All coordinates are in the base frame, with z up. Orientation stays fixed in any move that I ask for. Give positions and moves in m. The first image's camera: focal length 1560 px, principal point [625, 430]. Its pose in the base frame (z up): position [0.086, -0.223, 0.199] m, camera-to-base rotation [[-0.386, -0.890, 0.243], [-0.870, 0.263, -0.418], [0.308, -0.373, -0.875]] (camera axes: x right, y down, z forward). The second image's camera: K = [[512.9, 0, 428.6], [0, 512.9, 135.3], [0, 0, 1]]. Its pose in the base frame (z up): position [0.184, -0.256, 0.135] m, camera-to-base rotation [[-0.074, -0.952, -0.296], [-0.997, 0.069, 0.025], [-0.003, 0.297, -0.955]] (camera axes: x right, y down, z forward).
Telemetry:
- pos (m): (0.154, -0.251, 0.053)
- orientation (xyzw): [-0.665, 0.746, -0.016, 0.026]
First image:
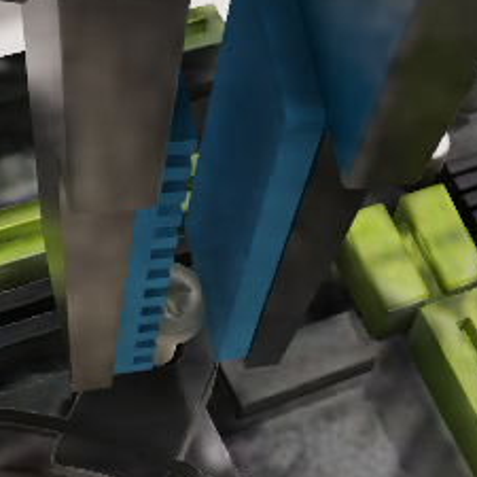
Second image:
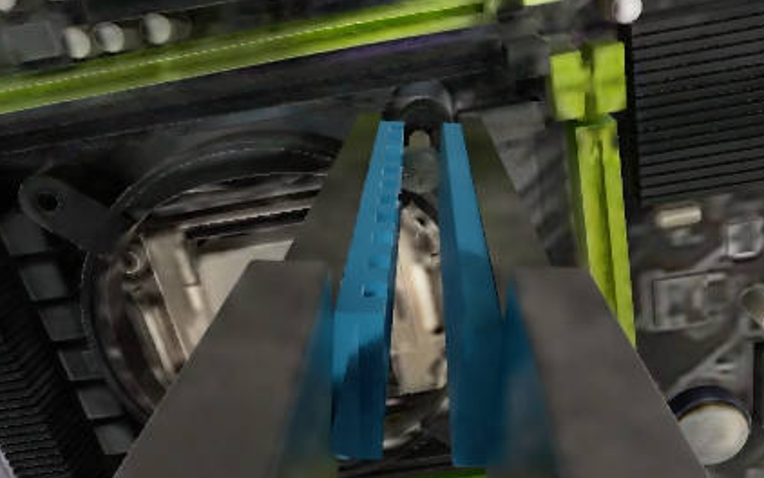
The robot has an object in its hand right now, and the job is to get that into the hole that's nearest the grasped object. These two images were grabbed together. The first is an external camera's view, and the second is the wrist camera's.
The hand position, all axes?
(0.154, -0.251, 0.053)
